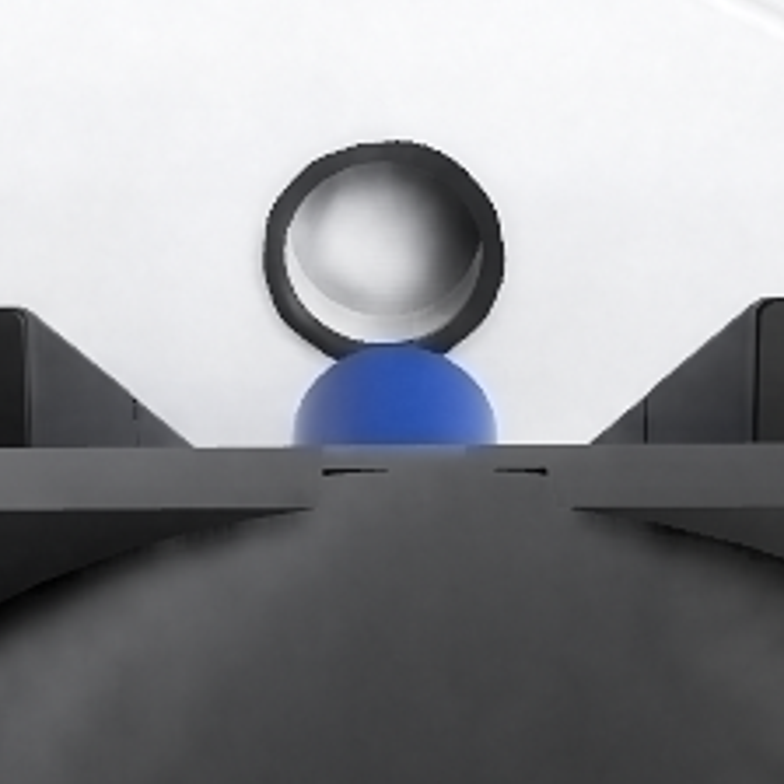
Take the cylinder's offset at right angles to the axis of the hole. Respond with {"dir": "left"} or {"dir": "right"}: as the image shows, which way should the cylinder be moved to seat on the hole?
{"dir": "left"}

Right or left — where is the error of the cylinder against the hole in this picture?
Right

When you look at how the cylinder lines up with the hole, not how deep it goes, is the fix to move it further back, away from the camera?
No

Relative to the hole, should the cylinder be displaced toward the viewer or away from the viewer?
Toward the viewer

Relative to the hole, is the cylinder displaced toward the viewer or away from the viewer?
Away from the viewer
